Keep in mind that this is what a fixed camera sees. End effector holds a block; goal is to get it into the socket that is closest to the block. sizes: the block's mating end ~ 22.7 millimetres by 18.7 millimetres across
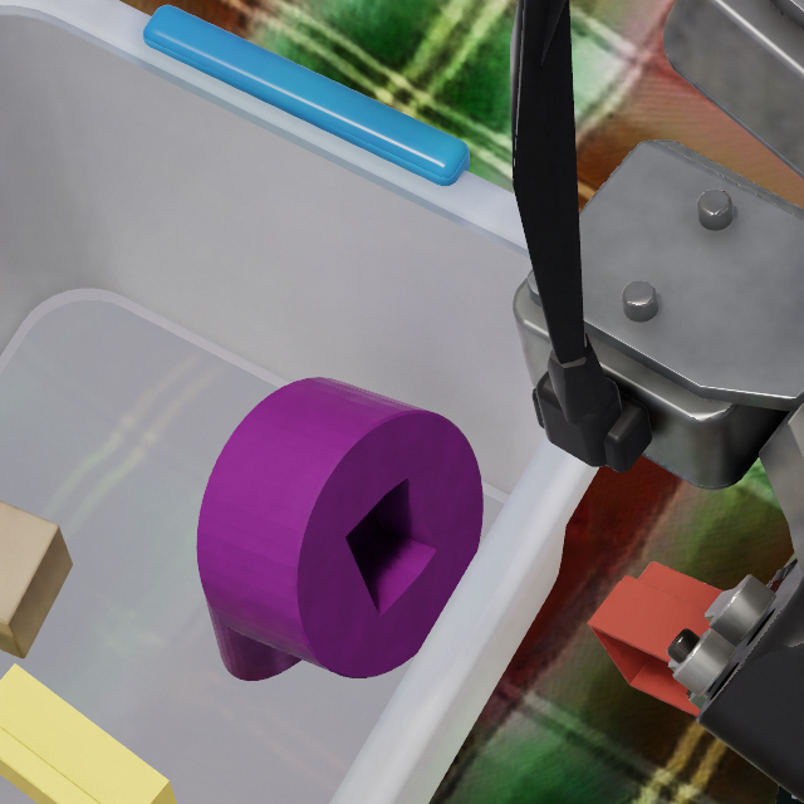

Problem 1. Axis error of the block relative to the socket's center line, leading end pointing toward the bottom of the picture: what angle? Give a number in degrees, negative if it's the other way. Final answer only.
-3
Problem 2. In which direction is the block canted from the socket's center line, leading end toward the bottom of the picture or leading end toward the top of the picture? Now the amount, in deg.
Up, 3°
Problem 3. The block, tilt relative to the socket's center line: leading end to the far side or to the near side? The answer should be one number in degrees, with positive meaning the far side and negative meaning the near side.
3
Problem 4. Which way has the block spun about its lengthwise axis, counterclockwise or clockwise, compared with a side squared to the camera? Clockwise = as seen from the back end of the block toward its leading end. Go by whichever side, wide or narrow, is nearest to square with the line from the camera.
Clockwise
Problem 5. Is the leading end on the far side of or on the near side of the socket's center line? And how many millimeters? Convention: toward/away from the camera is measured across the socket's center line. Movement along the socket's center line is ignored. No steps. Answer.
Far side, 1 mm
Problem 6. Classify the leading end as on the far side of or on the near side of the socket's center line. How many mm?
Far side, 1 mm
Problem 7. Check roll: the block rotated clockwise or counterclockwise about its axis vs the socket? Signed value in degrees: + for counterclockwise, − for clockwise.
11
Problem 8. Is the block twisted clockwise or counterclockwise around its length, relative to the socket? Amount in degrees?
Counterclockwise, 11°
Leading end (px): [635, 619]
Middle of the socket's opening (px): [392, 545]
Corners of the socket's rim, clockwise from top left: [405, 473], [438, 554], [380, 617], [345, 537]
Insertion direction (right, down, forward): [-0.73, -0.25, 0.63]
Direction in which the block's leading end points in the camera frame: [-0.68, -0.29, 0.68]
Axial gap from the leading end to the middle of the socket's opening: 64 mm
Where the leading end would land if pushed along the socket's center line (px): [401, 532]
